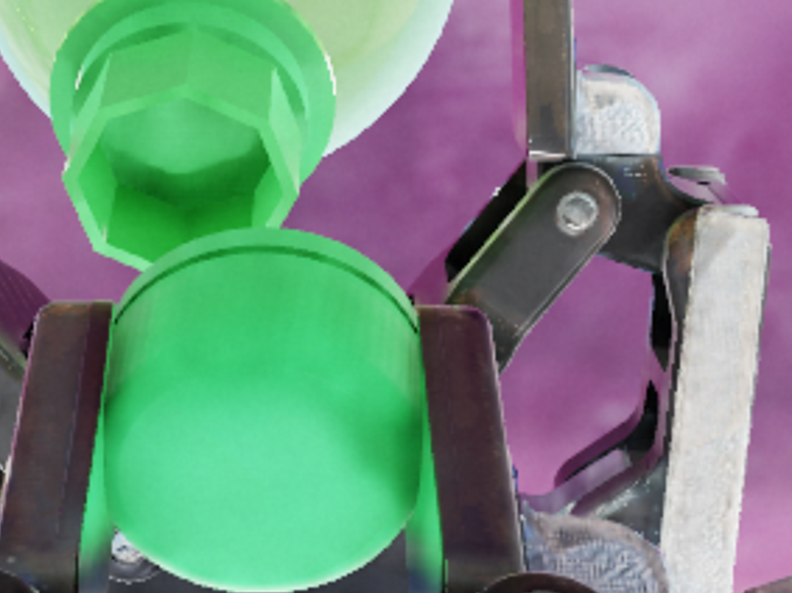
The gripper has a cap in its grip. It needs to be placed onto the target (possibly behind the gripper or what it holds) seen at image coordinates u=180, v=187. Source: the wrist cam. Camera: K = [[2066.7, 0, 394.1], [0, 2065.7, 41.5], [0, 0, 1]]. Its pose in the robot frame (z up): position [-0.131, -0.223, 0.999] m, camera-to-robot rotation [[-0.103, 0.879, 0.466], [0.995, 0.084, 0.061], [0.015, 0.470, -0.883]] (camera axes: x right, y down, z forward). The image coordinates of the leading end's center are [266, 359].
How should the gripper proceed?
Shift the cap 10.1 mm to the left. Then push it straight on.

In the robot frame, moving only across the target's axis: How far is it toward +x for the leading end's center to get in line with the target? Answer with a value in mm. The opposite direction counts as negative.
0.2

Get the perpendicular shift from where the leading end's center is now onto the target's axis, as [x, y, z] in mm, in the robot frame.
[0.2, -10.1, 0.0]

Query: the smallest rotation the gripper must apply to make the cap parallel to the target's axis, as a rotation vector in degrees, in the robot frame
[0, -1, 0]

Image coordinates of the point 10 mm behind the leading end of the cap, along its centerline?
[261, 429]

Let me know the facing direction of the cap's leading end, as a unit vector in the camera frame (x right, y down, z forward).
[-0.02, -0.49, 0.87]

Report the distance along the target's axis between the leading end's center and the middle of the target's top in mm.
28.7 mm

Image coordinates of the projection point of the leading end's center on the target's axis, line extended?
[156, 352]

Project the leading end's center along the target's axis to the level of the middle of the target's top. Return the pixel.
[277, 193]
